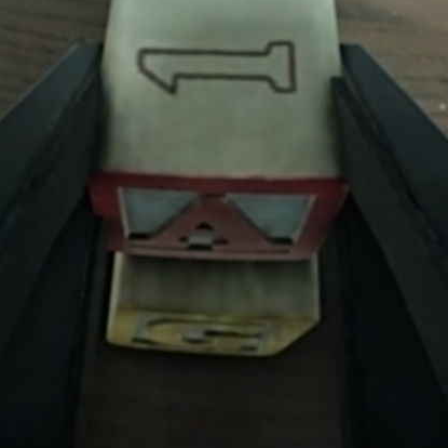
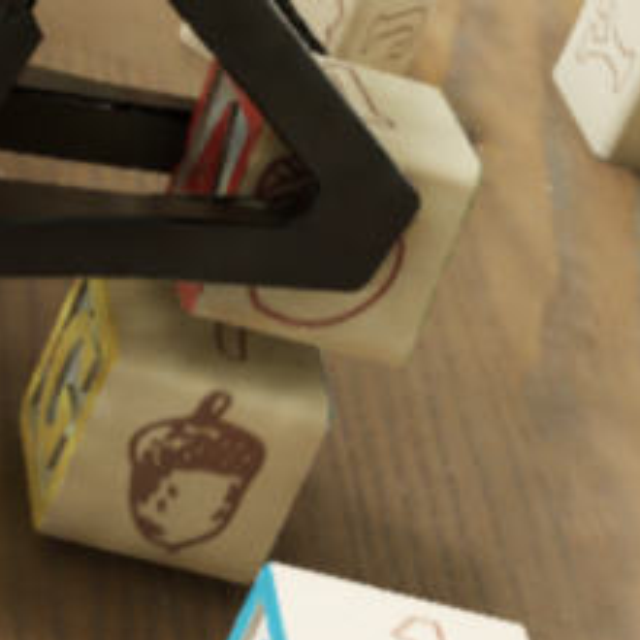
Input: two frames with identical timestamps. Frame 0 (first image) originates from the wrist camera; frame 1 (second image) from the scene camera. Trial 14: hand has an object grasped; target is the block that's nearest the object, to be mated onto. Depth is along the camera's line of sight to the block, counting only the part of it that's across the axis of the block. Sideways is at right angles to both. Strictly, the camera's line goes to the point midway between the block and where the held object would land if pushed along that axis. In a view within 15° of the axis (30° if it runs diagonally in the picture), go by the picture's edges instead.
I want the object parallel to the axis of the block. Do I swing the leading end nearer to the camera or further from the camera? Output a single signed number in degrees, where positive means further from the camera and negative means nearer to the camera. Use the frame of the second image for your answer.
+7
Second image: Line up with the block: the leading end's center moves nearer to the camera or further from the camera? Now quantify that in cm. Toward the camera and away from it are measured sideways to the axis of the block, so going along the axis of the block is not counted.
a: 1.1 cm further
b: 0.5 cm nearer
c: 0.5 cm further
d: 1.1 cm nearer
b
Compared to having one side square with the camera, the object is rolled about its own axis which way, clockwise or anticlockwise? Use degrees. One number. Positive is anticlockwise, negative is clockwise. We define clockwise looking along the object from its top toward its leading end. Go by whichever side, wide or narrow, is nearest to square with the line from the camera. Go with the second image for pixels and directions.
+18
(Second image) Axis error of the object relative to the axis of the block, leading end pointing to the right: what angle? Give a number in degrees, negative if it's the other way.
+3
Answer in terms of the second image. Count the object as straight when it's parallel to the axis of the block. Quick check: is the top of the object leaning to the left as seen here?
Yes.
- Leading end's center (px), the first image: (212, 168)
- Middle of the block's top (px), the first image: (225, 223)
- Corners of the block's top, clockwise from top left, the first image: (139, 128), (312, 146), (320, 320), (120, 308)
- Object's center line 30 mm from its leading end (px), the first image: (223, 65)
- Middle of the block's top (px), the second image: (214, 321)
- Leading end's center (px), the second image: (276, 299)
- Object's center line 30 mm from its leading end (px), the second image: (354, 95)
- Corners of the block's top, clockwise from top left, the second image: (93, 232), (308, 292), (337, 412), (114, 352)
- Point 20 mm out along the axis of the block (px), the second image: (270, 196)
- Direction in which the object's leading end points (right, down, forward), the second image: [-0.36, 0.85, 0.37]
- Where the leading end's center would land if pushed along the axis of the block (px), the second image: (264, 324)
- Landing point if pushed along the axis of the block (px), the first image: (207, 179)
